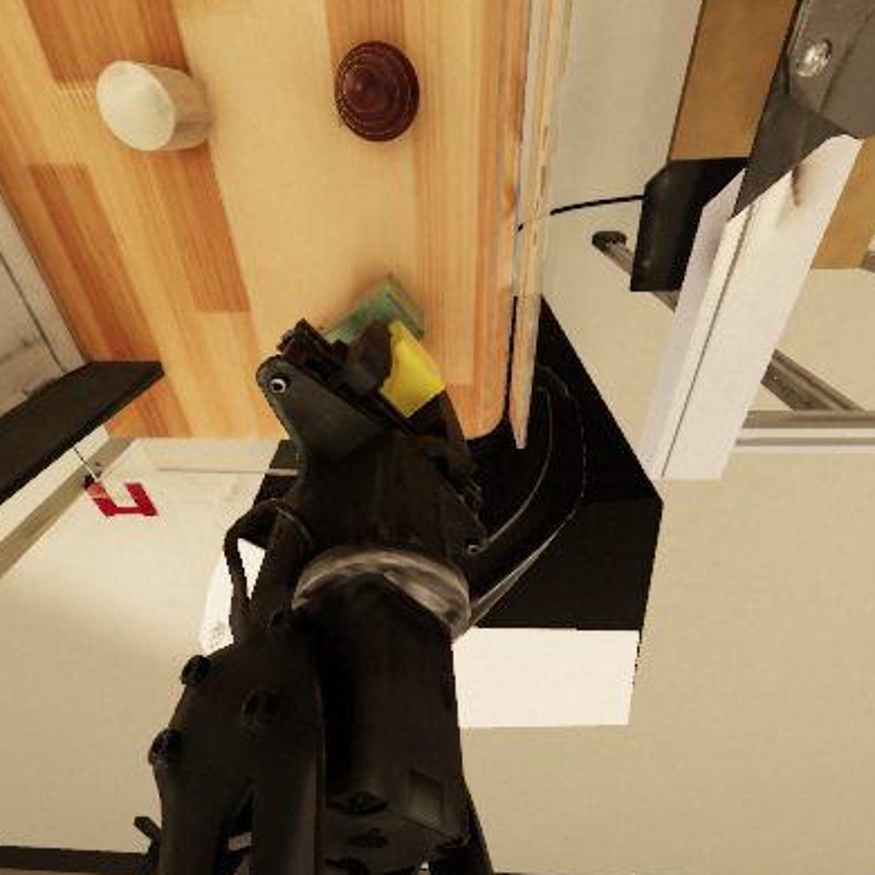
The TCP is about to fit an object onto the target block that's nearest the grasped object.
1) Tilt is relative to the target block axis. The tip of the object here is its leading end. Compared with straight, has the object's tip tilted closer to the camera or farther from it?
Farther from the camera.
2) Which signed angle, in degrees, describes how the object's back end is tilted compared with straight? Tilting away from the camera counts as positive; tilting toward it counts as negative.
-10°
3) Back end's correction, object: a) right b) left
b
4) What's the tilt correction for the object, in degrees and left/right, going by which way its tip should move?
9° right
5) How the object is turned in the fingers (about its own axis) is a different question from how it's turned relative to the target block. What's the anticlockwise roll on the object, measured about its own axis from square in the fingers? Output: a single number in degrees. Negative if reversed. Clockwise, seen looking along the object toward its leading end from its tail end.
-2
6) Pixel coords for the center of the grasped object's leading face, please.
(393, 359)
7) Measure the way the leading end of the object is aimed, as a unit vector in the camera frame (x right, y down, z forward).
[-0.15, -0.39, 0.91]
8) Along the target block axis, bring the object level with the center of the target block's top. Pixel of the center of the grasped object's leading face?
(393, 355)
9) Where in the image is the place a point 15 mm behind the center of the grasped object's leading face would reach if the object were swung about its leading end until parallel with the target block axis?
(389, 375)
